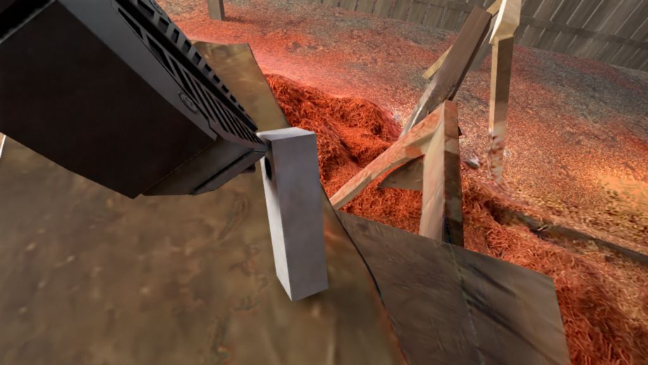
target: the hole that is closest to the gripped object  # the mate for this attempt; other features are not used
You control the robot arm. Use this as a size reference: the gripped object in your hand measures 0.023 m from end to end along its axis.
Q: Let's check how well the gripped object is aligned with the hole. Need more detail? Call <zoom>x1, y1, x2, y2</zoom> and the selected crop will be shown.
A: <zoom>220, 140, 320, 240</zoom>
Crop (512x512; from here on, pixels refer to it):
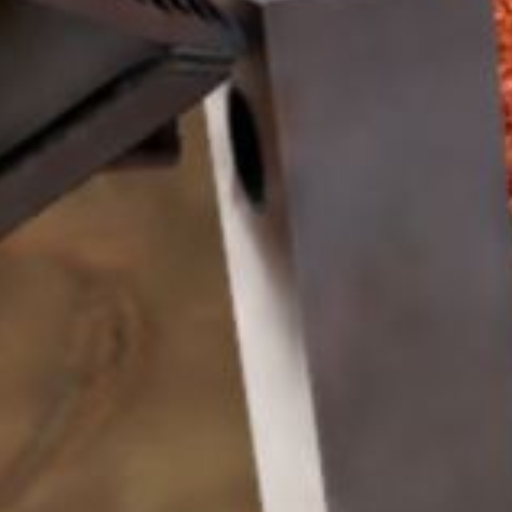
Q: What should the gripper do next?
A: Swing the gripped object's rear end 5° down in the image and 6° away from the camera, pivoting on its leading end. Move the gripped object 2 mm down in the image and 8 mm towards the camera. Then guide it straight in.
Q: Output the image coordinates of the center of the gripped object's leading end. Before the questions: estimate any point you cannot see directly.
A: (173, 136)
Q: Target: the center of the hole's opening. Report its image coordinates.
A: (245, 146)
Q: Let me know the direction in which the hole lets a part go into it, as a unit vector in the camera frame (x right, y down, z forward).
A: [0.89, -0.21, 0.40]
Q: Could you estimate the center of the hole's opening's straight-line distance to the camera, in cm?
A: 12.8 cm
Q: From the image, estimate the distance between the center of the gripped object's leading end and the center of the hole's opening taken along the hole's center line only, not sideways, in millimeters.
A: 4 mm
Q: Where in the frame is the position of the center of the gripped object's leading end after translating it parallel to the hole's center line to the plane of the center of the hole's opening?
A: (218, 127)
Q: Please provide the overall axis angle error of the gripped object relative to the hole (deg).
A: 8°
